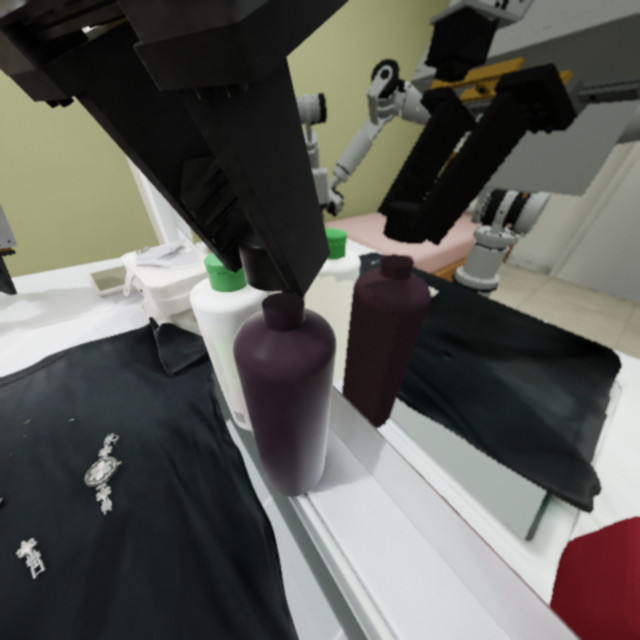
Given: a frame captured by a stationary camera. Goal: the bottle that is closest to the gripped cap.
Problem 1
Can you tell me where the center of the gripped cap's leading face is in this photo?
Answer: (277, 275)

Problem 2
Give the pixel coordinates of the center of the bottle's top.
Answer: (283, 303)

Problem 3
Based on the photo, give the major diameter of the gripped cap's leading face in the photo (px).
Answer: 62

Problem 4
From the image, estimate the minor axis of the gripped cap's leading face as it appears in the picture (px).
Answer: 30

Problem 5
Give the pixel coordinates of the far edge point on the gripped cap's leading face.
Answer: (276, 261)

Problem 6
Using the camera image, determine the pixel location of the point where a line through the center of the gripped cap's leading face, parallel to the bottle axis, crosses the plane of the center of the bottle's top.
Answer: (279, 303)

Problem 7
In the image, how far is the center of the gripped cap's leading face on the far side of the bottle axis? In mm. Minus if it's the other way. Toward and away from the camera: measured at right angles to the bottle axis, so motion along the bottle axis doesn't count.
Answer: -0.2

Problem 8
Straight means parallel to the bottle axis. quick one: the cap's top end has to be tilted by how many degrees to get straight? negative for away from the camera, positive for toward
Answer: -3°
